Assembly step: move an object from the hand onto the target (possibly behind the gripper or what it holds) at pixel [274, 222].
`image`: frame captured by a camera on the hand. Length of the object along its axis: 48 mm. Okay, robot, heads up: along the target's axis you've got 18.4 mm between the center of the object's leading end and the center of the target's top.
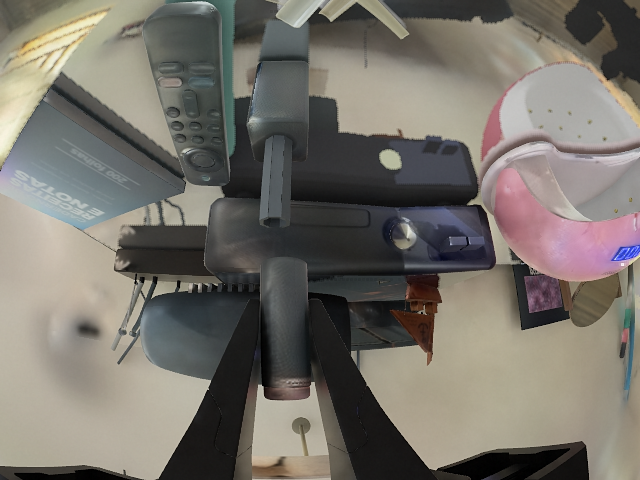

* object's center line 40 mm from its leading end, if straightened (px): (284, 376)

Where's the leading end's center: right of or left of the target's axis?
right
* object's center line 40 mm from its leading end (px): (286, 377)
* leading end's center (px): (283, 265)

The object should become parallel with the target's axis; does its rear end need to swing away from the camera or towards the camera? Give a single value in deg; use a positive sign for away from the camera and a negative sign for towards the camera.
+8

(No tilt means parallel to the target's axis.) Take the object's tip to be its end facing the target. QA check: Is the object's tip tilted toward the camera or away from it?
The tip is tilted 8° away from the camera.
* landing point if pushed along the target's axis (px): (284, 219)

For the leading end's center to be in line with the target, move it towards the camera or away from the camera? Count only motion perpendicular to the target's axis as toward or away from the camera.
away

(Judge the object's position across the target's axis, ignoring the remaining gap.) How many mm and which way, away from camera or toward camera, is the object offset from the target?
4 mm toward the camera.
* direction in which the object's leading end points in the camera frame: [-0.06, -0.90, 0.44]
